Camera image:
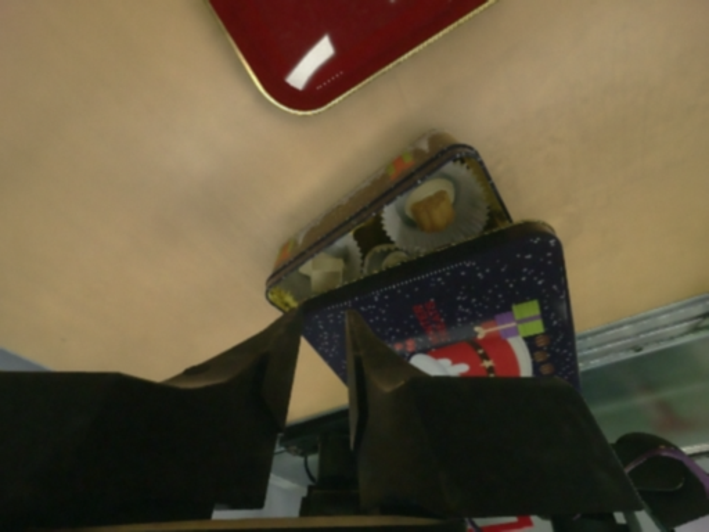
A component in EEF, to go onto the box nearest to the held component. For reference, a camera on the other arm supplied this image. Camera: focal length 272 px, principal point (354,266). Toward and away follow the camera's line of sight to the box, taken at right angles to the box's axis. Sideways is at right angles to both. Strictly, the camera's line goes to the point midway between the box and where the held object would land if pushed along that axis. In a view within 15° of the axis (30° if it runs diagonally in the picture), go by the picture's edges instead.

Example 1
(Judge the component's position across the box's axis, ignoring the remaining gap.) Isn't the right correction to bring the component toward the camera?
Yes

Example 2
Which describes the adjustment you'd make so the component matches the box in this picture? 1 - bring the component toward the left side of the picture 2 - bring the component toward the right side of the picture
1

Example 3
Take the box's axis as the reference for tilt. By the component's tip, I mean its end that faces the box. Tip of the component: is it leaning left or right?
Right.

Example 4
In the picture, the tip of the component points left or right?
right

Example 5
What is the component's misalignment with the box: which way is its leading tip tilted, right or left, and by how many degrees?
Right, 6 degrees

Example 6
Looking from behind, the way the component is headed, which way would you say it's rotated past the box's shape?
Clockwise.

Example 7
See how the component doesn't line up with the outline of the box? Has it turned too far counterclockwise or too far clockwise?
clockwise

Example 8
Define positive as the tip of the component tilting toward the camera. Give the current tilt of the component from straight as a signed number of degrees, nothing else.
-5
